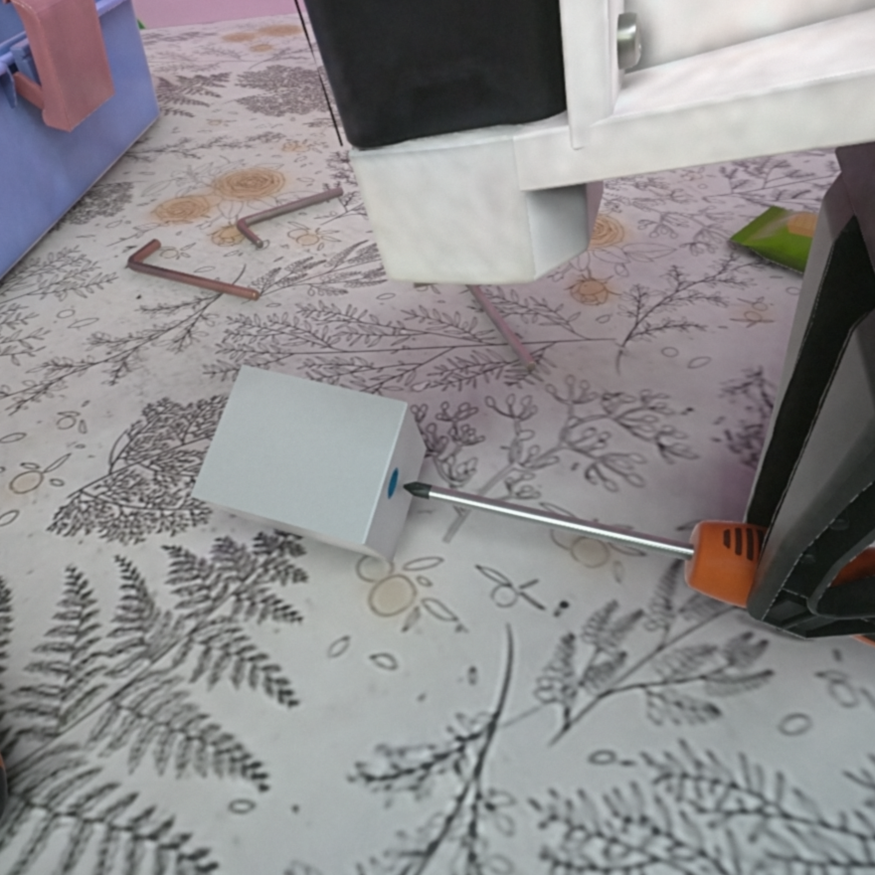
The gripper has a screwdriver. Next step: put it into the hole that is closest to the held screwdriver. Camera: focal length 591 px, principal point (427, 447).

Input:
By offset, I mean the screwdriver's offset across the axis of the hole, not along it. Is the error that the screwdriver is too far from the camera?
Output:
Yes

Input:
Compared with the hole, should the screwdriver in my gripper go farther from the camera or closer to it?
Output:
It should go closer to the camera.

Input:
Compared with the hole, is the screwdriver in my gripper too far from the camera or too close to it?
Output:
It's too far from the camera.

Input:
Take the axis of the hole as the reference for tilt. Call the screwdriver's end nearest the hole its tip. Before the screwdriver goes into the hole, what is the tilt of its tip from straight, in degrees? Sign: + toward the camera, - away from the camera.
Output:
-3.8°

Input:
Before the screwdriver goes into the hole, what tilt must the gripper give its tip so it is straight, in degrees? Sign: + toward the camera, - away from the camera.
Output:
+3.8°
